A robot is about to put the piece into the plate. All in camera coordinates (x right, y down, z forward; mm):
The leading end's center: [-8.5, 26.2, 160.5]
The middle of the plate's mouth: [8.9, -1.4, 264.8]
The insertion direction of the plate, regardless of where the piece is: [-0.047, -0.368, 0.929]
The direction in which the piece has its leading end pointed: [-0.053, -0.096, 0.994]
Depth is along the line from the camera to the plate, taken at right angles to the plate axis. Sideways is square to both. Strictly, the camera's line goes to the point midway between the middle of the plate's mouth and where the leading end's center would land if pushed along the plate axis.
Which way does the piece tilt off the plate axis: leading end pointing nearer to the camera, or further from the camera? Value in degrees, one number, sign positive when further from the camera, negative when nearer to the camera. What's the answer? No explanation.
+16

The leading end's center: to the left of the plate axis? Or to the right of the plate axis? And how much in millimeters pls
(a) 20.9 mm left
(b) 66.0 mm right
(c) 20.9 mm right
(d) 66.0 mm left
a

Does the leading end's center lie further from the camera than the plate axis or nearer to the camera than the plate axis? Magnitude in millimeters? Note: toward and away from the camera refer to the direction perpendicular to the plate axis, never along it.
Nearer, 15.0 mm

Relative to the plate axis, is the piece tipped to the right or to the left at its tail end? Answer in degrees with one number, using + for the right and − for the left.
+2
